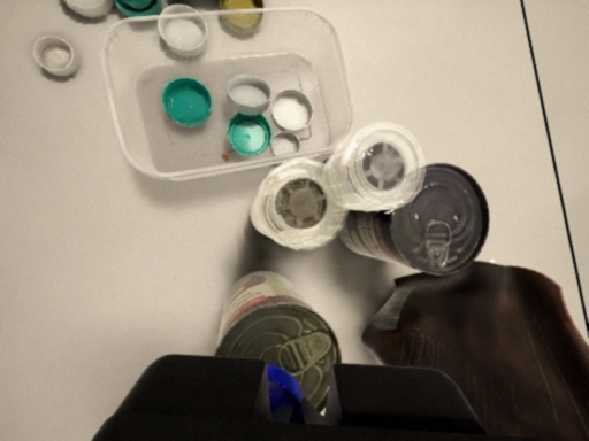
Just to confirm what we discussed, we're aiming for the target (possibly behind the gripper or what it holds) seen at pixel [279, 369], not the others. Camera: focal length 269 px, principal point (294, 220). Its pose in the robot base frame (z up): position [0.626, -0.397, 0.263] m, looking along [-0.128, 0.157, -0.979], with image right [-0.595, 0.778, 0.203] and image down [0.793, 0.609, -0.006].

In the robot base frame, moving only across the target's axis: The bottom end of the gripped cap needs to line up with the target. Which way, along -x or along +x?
-x
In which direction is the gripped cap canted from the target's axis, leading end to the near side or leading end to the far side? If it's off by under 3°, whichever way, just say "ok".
Near side
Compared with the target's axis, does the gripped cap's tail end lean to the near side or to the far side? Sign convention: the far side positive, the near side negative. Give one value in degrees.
9
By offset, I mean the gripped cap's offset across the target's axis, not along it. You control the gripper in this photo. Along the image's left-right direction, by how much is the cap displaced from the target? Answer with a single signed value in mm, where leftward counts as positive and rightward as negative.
+10.8 mm
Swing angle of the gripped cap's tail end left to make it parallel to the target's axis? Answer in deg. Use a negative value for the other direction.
-15
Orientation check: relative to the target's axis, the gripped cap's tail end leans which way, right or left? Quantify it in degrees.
Left, 15°
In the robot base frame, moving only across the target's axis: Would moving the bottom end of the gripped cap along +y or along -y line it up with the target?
+y
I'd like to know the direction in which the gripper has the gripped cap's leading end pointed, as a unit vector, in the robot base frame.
[-0.29, 0.06, -0.95]
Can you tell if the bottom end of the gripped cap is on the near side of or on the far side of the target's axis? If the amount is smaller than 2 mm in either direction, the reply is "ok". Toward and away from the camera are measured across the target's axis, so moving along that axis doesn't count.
Far side
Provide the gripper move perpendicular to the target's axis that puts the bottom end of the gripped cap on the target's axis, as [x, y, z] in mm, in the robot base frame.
[-11.6, 3.1, 0.0]
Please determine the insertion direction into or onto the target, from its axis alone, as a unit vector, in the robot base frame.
[0.00, 0.00, -1.00]
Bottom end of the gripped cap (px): (264, 395)
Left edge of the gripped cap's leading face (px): (227, 399)
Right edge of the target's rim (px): (339, 350)
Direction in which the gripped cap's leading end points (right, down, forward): [0.03, -0.19, 0.98]
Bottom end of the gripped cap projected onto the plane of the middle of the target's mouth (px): (262, 384)
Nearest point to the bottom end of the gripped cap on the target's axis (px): (282, 379)
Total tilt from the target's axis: 17°
